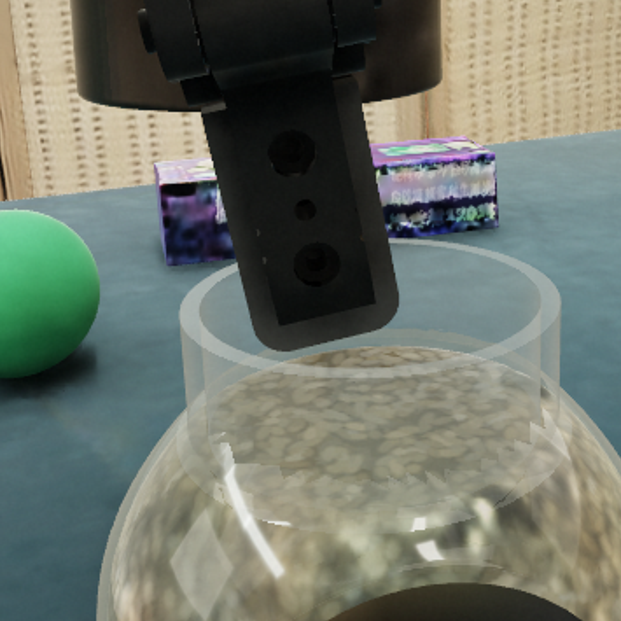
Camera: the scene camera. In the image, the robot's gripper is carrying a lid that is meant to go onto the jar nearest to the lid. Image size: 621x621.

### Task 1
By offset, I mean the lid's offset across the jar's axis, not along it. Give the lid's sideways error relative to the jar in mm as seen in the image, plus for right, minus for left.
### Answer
-16.6 mm
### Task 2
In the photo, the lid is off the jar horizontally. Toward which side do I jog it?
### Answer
The right side
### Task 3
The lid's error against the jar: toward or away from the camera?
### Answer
Away
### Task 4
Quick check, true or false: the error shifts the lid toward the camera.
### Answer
False
